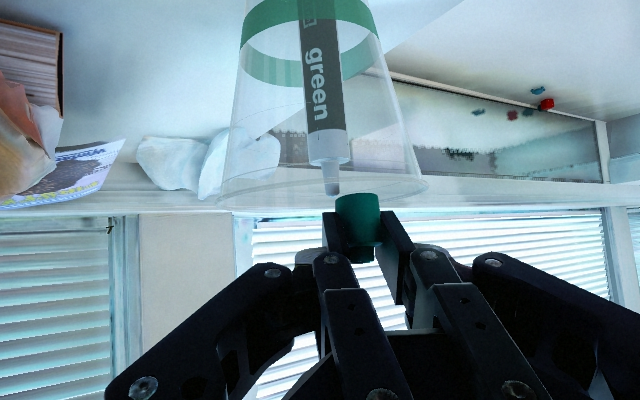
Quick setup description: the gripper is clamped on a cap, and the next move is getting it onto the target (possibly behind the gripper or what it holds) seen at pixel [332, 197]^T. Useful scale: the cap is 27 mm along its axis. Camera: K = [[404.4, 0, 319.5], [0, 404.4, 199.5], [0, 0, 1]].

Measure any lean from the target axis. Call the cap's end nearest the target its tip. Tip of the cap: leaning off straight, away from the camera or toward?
Away
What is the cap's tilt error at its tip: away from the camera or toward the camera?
The tip is off by 9.0° away from the camera.
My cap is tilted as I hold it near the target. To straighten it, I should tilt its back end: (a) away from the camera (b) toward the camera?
a
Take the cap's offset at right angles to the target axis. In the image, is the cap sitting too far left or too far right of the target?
Right
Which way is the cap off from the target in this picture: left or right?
right
